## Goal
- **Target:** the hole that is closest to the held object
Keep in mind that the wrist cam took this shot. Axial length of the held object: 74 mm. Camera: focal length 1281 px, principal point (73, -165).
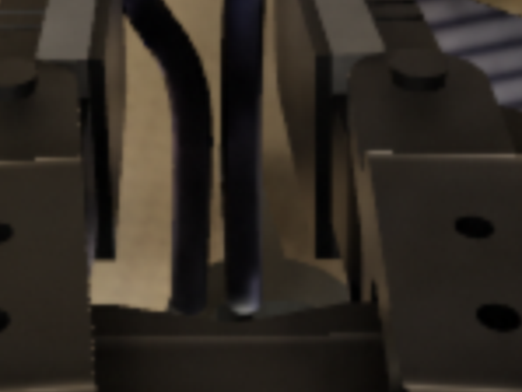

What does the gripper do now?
Shift the held object 6.5 mm right and 1.5 mm to the far side. Then slide it straight in.
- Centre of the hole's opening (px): (265, 316)
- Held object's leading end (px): (216, 312)
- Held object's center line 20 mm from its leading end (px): (219, 178)
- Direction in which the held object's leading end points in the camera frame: [0.01, 0.96, 0.29]
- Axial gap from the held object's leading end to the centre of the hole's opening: 1.6 mm
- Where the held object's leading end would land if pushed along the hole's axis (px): (216, 322)
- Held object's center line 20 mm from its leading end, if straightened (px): (214, 179)
